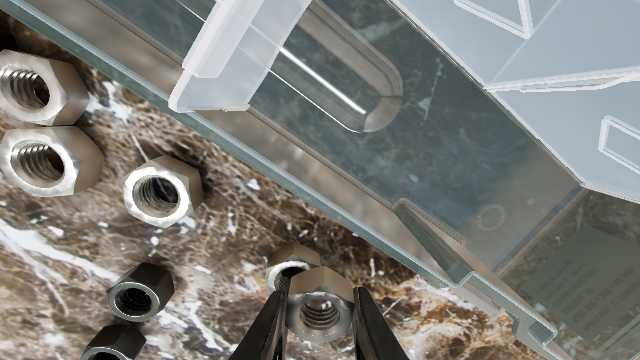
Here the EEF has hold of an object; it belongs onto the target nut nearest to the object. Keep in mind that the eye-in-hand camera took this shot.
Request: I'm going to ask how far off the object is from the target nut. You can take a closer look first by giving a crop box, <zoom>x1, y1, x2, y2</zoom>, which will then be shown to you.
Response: <zoom>220, 170, 410, 360</zoom>
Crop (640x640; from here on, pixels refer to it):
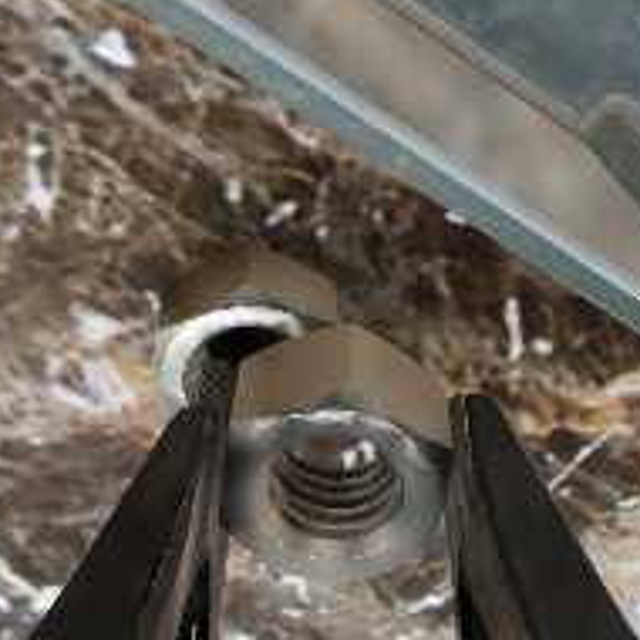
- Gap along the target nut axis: 8.1 mm
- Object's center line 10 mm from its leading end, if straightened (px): (342, 479)

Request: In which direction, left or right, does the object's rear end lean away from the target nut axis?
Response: Left

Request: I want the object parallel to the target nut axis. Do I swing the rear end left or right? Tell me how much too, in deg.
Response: Right, 6°
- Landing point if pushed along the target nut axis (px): (330, 366)
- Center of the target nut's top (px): (248, 381)
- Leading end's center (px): (335, 412)
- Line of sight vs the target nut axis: 39°

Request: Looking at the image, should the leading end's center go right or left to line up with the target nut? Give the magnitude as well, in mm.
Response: Left, 10.6 mm
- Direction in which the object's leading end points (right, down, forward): [0.02, -0.30, 0.95]

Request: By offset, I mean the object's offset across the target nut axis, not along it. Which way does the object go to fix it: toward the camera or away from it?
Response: Away from the camera, 1.4 mm.
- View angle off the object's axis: 42°
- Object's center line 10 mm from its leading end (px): (334, 480)
